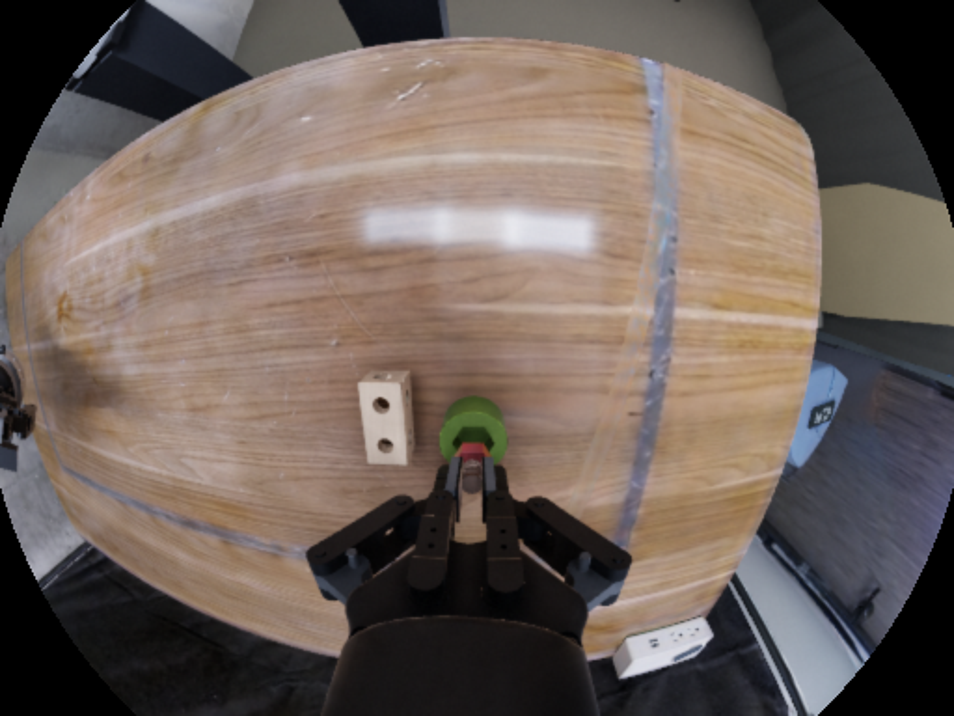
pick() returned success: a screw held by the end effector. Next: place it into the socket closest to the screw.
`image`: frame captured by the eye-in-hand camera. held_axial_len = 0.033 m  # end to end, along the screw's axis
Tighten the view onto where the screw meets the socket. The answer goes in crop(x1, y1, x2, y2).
crop(380, 400, 570, 590)
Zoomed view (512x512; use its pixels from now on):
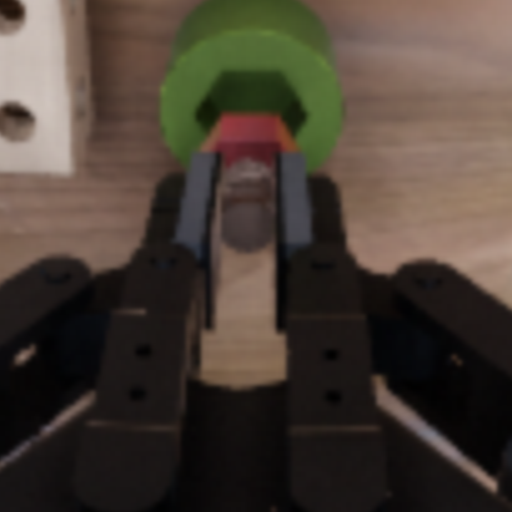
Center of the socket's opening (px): (251, 116)
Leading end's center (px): (250, 154)
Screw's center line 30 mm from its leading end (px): (247, 225)
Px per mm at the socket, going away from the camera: 3.6
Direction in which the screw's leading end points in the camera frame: [0.01, -0.25, 0.97]
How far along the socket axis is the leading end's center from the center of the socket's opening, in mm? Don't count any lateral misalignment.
Can't tell exactly from this far: probably 0 to 24 mm. A closer look would settle it.
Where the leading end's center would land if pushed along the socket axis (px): (250, 138)
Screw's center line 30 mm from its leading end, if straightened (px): (248, 225)
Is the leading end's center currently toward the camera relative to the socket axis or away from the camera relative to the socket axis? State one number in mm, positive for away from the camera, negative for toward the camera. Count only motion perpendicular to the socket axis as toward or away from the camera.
6
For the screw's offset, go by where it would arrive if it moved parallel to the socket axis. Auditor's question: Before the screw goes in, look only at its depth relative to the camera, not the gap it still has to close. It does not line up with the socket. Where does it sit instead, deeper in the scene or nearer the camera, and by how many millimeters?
Deeper in the scene, 6 mm
